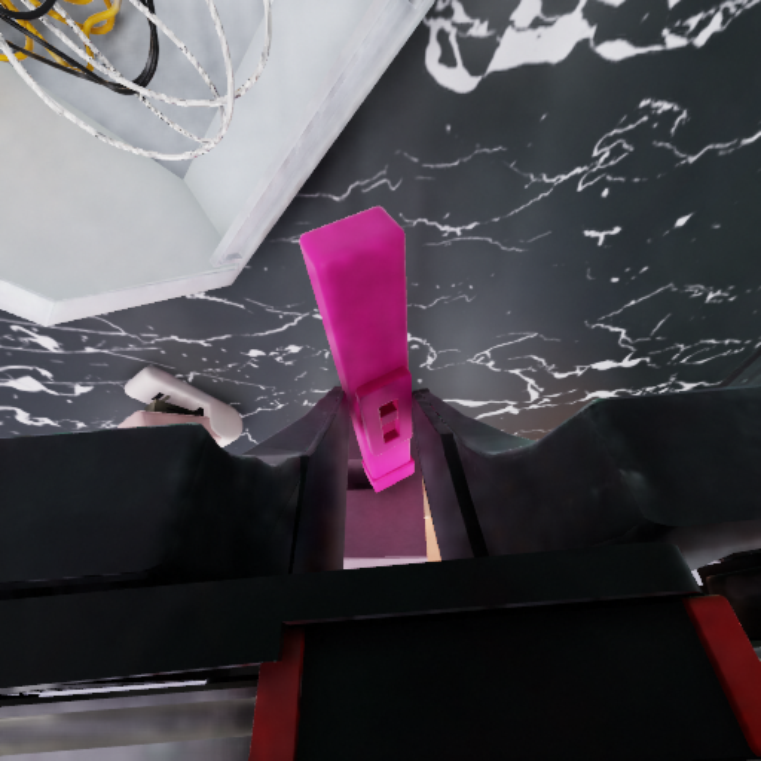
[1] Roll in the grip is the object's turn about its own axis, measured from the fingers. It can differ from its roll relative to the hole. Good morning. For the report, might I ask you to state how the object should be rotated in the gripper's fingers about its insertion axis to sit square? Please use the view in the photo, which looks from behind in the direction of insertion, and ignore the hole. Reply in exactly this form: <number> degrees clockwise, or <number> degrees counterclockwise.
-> 24 degrees clockwise

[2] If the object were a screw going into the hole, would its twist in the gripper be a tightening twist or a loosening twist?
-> It would be a loosening twist of 24 degrees.

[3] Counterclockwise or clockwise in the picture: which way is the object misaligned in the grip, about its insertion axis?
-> counterclockwise

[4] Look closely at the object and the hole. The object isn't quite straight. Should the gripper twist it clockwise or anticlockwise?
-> clockwise

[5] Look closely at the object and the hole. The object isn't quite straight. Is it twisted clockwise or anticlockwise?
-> anticlockwise

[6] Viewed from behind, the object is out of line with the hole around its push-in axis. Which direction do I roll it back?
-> Clockwise

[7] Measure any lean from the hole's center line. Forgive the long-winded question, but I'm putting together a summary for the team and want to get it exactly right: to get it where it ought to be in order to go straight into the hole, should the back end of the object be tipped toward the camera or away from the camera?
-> Away

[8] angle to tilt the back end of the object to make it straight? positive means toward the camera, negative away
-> -6°

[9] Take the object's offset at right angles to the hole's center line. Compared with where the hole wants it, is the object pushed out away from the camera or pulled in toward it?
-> Pulled in

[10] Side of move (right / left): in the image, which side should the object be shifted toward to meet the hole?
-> Left
